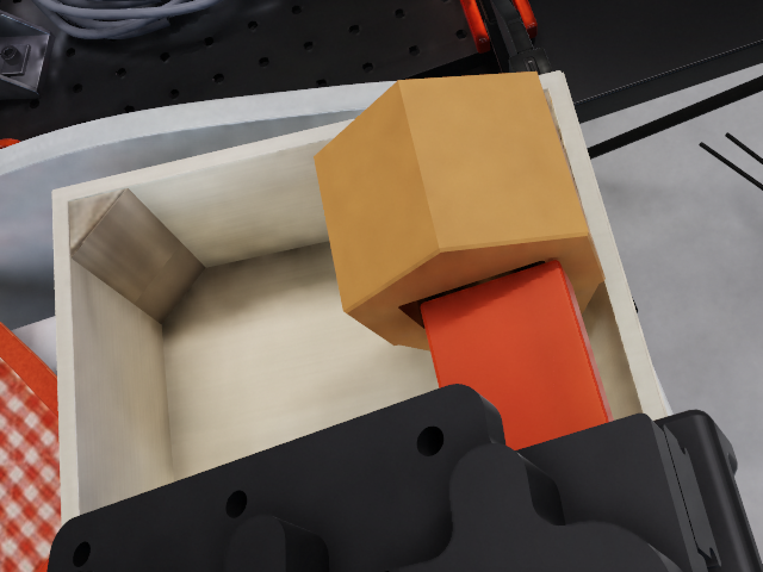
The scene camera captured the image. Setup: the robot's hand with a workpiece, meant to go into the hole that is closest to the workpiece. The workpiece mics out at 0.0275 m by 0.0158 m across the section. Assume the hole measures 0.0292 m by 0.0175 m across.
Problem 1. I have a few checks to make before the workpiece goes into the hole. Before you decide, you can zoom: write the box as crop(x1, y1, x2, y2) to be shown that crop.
crop(330, 170, 650, 490)
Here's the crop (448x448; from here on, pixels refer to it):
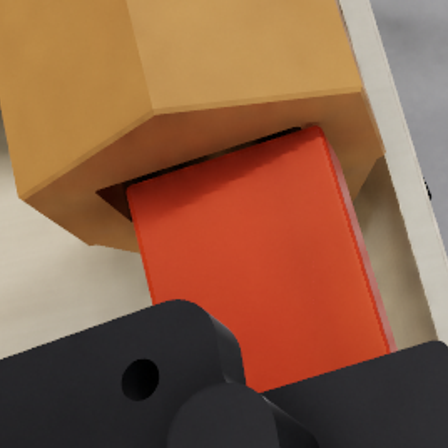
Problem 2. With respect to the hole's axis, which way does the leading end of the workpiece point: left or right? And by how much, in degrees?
0°
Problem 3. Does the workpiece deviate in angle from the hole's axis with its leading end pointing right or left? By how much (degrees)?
0°
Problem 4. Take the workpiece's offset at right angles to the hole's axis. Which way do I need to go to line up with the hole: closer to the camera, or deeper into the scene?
Deeper into the scene.
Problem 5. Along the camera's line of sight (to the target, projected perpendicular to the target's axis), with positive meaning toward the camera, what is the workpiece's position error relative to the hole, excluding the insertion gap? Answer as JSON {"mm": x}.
{"mm": 1.7}
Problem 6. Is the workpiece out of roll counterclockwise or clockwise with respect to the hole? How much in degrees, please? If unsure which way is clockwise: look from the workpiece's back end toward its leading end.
0°
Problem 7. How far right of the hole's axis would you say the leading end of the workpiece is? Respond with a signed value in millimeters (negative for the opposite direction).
3.3
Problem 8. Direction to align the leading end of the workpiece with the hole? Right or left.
left
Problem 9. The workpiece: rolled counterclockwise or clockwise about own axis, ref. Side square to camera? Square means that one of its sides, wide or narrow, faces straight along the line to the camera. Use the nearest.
counterclockwise
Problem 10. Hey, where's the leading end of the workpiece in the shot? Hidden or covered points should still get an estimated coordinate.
(232, 171)
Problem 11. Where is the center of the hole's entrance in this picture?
(209, 177)
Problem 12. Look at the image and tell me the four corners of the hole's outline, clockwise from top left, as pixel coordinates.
(93, 191), (299, 125), (320, 164), (132, 222)
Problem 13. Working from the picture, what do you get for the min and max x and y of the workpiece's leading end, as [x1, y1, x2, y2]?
[123, 122, 338, 214]
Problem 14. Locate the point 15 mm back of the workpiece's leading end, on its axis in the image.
(260, 273)
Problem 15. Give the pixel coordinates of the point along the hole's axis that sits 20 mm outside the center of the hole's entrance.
(245, 313)
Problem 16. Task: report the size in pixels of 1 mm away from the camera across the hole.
2.4
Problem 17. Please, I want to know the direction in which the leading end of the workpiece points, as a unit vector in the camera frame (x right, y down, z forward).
[-0.20, -0.91, 0.36]
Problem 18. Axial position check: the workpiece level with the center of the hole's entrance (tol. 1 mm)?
yes
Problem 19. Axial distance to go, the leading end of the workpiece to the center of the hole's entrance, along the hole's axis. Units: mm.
0.6 mm
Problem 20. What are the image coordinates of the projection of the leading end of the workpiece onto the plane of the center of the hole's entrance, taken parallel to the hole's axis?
(232, 167)
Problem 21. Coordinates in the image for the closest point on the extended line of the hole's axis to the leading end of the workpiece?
(210, 181)
